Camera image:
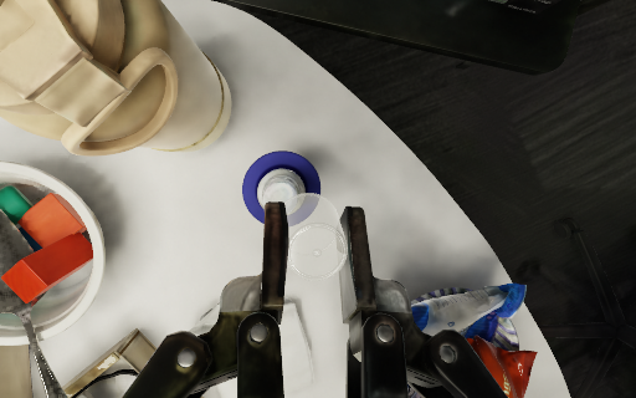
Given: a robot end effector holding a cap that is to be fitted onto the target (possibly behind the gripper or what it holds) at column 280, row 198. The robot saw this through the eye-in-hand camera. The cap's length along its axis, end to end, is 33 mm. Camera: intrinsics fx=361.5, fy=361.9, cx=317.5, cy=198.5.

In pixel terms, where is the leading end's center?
x=307, y=224
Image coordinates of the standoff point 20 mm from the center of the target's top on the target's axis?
x=279, y=203
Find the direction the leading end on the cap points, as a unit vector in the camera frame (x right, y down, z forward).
[-0.13, -0.21, 0.97]
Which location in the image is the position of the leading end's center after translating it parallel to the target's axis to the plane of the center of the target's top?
x=303, y=213
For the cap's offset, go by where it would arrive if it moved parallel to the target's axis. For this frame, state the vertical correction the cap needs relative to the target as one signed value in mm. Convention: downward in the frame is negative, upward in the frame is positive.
+7 mm
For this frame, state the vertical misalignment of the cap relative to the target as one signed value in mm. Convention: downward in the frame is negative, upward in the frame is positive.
-7 mm
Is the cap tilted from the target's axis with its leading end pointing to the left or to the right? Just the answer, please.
Left
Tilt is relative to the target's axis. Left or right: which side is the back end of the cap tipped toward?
Right
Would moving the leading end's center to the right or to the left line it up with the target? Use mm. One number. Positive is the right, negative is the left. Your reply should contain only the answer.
-12
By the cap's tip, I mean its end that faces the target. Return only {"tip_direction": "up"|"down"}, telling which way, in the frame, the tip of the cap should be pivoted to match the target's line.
{"tip_direction": "down"}
